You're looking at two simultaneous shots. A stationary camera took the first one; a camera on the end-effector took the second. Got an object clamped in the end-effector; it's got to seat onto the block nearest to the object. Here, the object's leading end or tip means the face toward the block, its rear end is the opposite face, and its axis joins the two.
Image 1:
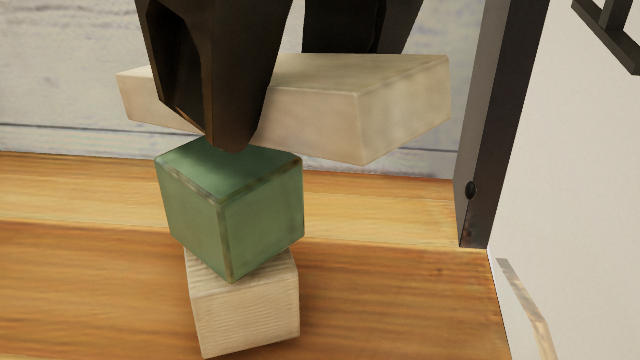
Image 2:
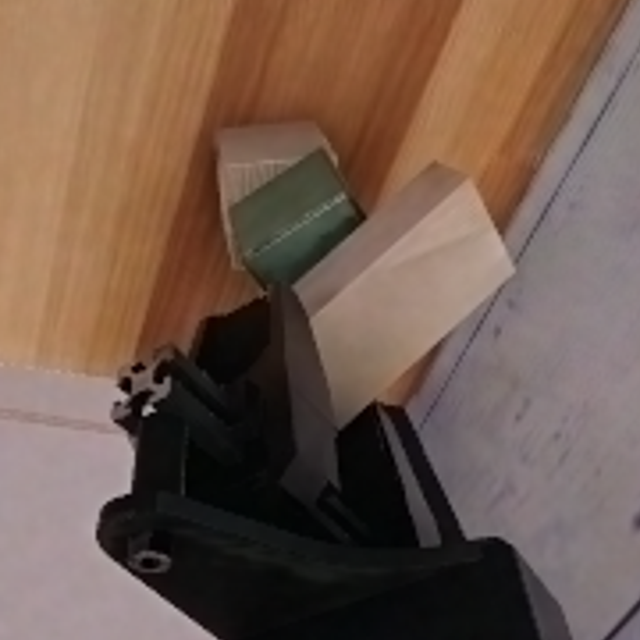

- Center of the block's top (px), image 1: (227, 156)
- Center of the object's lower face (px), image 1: (264, 119)
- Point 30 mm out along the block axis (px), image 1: (215, 50)
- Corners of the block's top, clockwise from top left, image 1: (149, 156), (235, 118), (306, 156), (218, 205)
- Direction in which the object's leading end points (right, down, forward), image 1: [0.14, 0.92, 0.38]
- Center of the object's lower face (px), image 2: (314, 335)
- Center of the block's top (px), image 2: (324, 269)
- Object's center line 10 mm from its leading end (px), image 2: (335, 356)
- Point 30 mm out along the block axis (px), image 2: (355, 340)
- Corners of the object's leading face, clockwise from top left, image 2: (124, 434), (433, 158), (480, 250), (206, 497)
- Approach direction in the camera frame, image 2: [-0.21, -0.58, 0.79]
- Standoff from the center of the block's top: 12.6 mm
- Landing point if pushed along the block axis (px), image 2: (304, 307)
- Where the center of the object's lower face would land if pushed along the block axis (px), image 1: (267, 161)
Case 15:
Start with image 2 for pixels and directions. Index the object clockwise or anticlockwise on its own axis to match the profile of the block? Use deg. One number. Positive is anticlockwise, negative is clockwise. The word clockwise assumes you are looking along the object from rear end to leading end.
-1
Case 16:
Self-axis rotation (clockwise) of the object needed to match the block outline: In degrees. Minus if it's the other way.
1
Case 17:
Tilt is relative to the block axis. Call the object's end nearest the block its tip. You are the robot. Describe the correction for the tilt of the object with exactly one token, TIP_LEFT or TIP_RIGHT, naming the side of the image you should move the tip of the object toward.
TIP_RIGHT
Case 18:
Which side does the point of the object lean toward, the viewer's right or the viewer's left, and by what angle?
The viewer's left, 16°
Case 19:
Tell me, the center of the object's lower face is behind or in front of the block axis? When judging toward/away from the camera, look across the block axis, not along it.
Behind
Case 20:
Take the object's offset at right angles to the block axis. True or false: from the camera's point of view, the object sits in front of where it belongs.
False
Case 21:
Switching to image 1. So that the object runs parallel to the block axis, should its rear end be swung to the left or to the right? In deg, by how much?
6° right
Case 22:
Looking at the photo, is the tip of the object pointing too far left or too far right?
It's pointing too far right.
